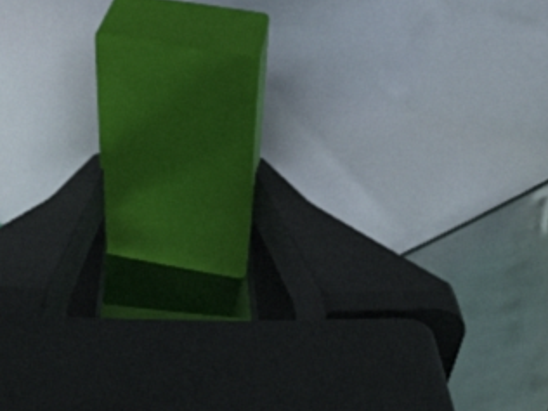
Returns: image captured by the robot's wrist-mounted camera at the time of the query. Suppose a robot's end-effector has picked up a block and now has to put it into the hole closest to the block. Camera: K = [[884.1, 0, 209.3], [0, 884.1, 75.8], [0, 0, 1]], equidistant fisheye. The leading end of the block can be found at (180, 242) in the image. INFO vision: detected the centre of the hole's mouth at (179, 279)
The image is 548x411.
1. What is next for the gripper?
Tilt the block's back end 6° to the right, pivoting on its leading end. Twist it 11° anticlockwise, as seen from its back end. Move the block 10.0 mm further from the camera. Then guide it straight in.
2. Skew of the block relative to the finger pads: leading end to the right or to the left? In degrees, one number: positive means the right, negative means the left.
-1
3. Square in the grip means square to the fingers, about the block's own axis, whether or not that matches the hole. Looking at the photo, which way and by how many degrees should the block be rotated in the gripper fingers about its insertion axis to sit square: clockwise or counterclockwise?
counterclockwise, 12°
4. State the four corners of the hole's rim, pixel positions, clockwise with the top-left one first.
(106, 240), (250, 256), (255, 319), (101, 304)
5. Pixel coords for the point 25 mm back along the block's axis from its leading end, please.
(186, 159)
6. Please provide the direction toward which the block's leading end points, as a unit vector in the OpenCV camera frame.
[-0.07, 0.79, 0.61]
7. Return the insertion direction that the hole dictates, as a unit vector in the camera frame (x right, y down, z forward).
[-0.18, 0.78, 0.59]
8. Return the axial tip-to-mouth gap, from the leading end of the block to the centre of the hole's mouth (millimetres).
24.1
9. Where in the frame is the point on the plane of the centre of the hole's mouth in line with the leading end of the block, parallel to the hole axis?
(164, 308)
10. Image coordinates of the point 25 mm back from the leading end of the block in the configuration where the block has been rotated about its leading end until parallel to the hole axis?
(200, 160)
